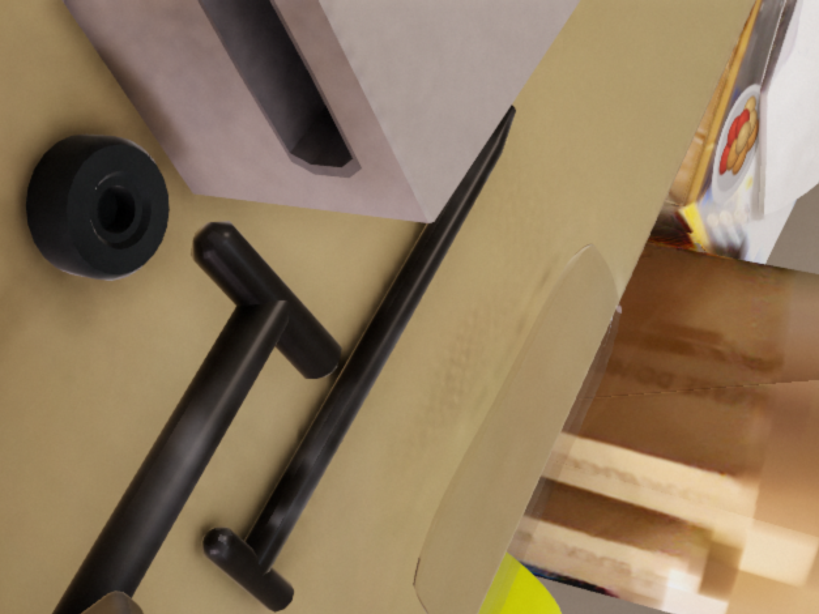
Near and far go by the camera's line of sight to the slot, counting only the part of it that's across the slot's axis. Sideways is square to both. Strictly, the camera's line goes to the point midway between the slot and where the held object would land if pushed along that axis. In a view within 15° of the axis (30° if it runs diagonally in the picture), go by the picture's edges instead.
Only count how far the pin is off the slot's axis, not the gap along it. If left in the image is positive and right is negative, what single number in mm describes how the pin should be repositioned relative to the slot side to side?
+12 mm
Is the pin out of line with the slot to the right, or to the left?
right
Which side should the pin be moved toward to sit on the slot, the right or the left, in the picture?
left
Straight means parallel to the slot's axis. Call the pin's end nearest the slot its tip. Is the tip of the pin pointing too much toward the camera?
No
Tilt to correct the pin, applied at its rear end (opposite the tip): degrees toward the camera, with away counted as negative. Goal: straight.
-3°
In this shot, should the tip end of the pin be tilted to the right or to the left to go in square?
It should be tilted to the right.
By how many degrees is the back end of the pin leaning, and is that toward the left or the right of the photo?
4°, toward the right.
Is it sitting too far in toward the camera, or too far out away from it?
Too far out away from it
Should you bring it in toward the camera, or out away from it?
In toward the camera
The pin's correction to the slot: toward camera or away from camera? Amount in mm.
Toward camera, 1 mm.
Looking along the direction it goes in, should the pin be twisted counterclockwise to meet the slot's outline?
No.
